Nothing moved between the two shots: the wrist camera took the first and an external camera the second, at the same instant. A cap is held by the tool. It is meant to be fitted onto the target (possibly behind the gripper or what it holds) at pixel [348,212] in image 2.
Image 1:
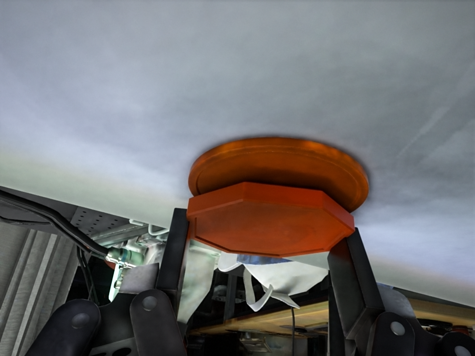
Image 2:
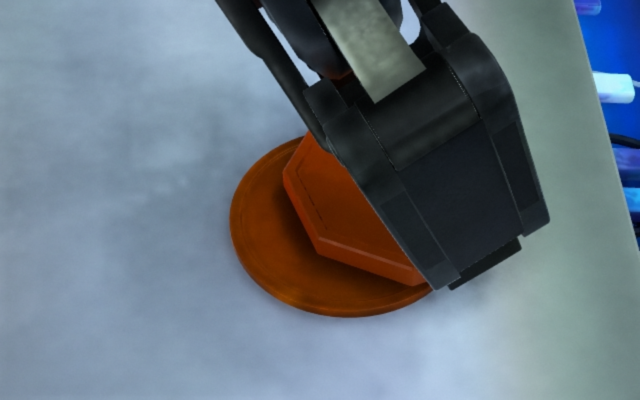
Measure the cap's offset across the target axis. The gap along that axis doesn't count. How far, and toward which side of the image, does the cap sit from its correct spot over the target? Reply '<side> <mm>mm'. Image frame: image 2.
right 15.5mm
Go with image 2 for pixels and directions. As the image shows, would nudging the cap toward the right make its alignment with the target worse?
Yes
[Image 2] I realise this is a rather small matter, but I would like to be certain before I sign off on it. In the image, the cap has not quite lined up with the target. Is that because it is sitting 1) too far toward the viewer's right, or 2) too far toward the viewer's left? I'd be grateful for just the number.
1
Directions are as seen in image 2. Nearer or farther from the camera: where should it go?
nearer
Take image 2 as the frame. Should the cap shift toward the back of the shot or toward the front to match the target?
Toward the front
